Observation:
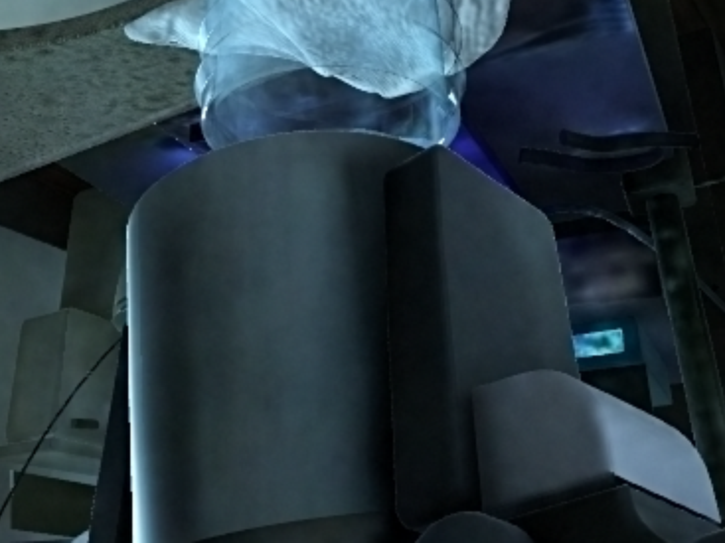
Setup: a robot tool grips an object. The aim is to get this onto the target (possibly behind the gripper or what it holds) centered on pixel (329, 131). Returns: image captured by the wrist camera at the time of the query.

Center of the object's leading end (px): (302, 224)
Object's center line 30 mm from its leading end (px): (326, 468)
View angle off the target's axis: 61°
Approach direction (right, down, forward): [-0.01, -0.89, 0.45]
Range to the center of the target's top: 12.5 cm
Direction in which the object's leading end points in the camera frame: [-0.11, -0.84, 0.53]
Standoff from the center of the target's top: 14 mm
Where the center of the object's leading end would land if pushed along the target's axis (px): (303, 125)
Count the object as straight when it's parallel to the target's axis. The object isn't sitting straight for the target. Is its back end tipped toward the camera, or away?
Toward
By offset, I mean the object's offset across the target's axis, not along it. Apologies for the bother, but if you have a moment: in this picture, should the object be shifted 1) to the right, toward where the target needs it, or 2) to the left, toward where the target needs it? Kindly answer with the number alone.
1
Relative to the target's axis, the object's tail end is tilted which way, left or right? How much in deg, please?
Right, 6°
